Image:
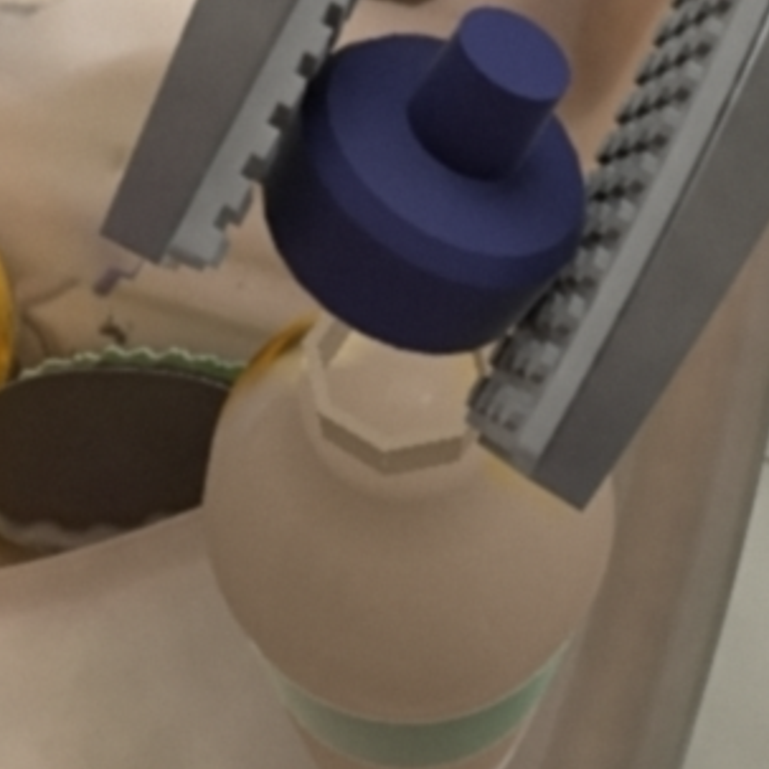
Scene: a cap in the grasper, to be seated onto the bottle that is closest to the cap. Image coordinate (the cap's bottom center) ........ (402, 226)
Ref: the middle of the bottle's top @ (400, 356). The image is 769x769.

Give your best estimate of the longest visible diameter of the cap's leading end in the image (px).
298 px
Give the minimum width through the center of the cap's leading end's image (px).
209 px
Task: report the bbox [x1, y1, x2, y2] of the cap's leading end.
[261, 113, 532, 356]
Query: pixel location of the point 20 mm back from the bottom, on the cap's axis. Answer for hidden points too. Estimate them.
(504, 69)
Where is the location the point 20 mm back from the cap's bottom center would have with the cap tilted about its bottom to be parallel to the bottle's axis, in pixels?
(389, 81)
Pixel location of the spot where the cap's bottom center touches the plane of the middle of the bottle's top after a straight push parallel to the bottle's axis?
(408, 334)
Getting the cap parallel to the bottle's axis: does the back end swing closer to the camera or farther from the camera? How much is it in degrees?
Closer, 6 degrees
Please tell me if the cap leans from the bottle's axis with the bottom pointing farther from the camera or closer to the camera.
Closer
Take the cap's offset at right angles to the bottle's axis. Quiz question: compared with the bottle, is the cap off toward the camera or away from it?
Away from it
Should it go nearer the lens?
Yes
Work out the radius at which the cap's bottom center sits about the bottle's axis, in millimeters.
2.5 mm
